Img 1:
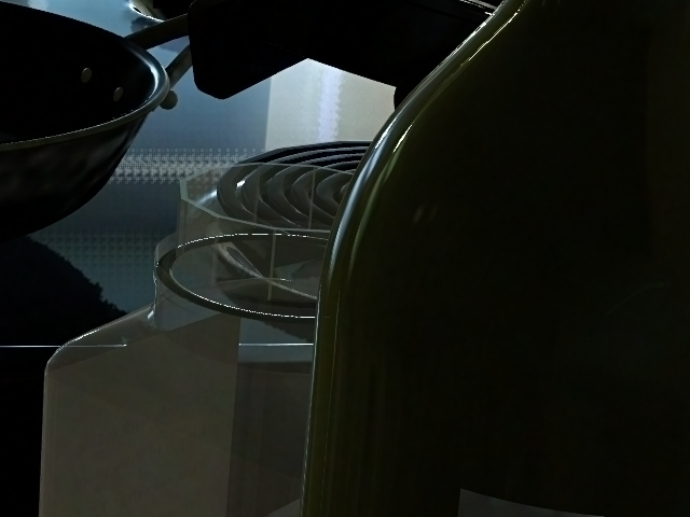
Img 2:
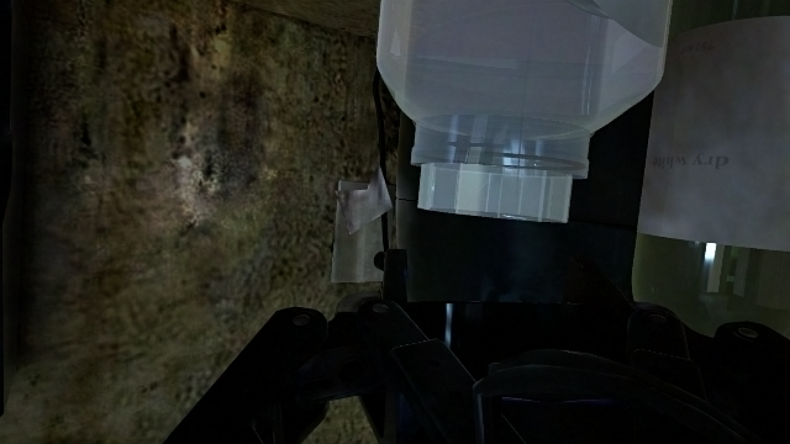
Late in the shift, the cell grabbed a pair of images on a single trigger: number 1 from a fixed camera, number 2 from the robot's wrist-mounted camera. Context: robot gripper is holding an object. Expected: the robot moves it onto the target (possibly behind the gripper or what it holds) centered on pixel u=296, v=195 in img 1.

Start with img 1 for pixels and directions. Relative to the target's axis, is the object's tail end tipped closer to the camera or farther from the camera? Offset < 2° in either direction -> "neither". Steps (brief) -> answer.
If it were straight, the object would be seen about 78° from end-on
It's seen about 85° from end-on
Its tail end leans 85 - 78 = 7° farther from the camera, so its leading end points closer to the camera
Answer: Farther
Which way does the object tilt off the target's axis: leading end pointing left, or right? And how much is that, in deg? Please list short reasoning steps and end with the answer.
Leading end at (358, 63)
10 mm back along its center line: (373, 17)
If it were straight, that would be at (363, 16)
The difference has a component of 10.8 px right
At about 4.89 px/mm, that's 10.8 / 4.89 = 2.2 mm
Its tail end leans asin(2.2 / 10) = 13° that way, so its leading end points left
Answer: Left, 13°
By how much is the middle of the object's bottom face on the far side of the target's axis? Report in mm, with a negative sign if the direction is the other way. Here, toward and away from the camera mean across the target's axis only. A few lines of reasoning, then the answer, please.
Img 1: leading end at (358, 63), target at (296, 195)
Img 2: leading end at (494, 303), target at (491, 214)
Let g be the gap along the axis, d the offset away from img 1's camera, and s the offset to the right in img 1
s ≈ 10.4 mm
In img 1 it looks 28.1 mm out along the axis: 0.96 g + 0.28 d = 28.1
In img 2 it looks 3.6 mm across the axis (right is positive): -0.54 d + 0.84 s = 3.6
Solving: g = 26.5 mm, d = 9.5 mm
Answer: 9.5
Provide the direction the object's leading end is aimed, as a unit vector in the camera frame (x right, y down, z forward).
[-0.31, 0.93, 0.18]
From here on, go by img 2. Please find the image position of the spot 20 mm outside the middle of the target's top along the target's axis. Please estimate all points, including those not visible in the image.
(485, 274)
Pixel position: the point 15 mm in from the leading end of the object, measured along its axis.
(495, 354)
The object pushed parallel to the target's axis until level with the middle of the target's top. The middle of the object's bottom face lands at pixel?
(503, 217)
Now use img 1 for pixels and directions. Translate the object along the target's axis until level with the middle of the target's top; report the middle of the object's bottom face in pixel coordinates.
(347, 187)
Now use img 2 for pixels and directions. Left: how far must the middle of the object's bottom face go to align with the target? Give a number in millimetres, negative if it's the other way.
3.8
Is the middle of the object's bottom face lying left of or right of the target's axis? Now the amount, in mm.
Right, 3.8 mm
